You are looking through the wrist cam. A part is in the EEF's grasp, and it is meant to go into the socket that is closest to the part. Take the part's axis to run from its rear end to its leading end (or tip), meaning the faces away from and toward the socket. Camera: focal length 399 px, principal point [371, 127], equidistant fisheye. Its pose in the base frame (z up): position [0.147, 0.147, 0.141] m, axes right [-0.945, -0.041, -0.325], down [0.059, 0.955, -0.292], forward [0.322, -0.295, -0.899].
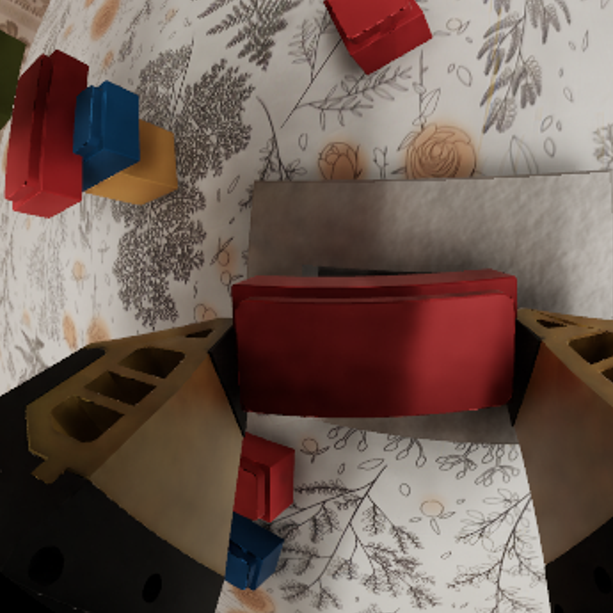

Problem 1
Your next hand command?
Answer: Tilt the part's rear end 19° to the left and 4° toward the top of the picture, pivoting on its leading end. Twist it 4° clockwise, as seen from its rear end. Move the part 0.9 mm to the right. Then guide it straight in.
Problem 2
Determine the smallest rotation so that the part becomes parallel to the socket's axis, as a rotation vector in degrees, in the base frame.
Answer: [3, 19, 0]
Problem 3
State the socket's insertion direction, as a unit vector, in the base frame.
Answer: [0.00, 0.00, -1.00]
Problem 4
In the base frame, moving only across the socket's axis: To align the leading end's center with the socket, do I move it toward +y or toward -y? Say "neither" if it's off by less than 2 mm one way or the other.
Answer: neither
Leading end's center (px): [375, 333]
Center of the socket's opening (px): [395, 324]
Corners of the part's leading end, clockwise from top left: [254, 275], [492, 268], [493, 377], [260, 383]
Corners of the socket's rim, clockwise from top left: [301, 264], [507, 272], [501, 381], [297, 359]
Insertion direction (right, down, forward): [0.33, 0.29, 0.90]
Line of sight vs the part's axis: 15°
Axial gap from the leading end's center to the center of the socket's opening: 16.1 mm
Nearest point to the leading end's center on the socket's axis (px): [378, 334]
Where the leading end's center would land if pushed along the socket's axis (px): [392, 323]
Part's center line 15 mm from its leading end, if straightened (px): [354, 345]
